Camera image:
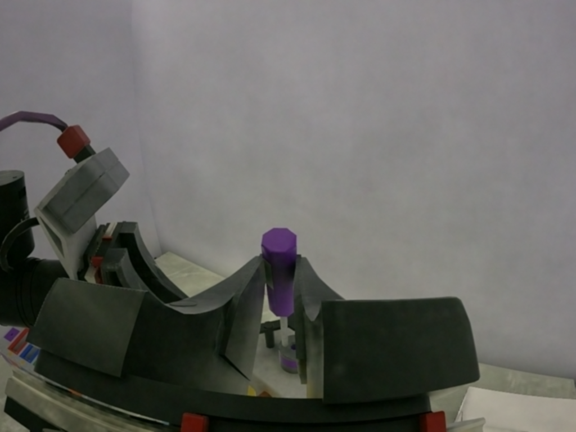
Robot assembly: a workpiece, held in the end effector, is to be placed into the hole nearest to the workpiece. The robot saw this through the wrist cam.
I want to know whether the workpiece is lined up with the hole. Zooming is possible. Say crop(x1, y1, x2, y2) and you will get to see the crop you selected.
crop(250, 300, 350, 400)
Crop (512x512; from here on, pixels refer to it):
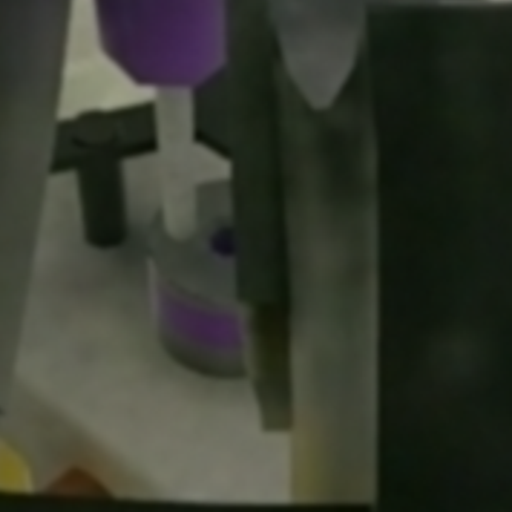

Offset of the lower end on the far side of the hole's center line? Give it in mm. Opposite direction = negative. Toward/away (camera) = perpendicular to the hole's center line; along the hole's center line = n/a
-0.8

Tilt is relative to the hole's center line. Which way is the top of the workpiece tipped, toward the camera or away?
toward

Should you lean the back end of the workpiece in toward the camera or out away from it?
away

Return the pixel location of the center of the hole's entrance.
(230, 236)

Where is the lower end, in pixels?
(181, 234)

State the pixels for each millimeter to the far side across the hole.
4.4

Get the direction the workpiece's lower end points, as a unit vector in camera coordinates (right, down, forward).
[0.01, 0.75, 0.67]

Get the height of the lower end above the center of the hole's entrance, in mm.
2.2

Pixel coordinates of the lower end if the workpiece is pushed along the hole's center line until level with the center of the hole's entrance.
(181, 242)

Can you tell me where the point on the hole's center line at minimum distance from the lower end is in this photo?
(230, 228)

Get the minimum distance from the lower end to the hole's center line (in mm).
8.3
